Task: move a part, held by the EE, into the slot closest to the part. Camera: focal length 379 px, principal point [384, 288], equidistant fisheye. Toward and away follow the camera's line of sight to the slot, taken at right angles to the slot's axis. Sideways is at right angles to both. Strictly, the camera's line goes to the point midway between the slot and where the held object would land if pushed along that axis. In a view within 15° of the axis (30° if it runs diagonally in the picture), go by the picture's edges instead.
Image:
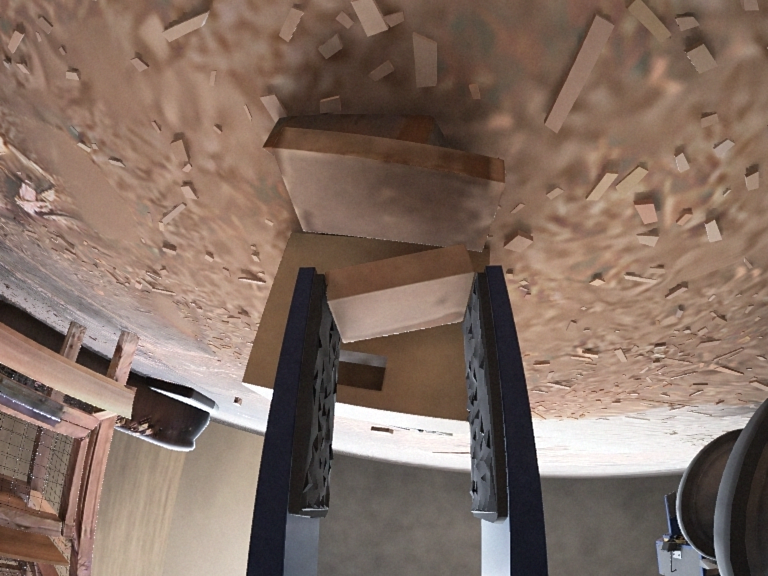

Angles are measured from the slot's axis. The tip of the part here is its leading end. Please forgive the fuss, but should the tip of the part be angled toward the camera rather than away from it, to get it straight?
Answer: No
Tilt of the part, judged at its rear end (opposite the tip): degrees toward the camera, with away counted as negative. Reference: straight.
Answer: -3°
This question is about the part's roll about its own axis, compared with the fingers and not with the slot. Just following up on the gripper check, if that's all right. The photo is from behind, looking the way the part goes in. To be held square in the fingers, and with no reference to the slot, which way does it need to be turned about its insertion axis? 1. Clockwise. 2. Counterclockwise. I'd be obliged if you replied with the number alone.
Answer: 1
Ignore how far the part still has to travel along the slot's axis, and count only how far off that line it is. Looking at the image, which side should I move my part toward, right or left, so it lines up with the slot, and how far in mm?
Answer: Left, 25.3 mm
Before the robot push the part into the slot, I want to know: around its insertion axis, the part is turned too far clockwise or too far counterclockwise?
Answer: Too far counterclockwise
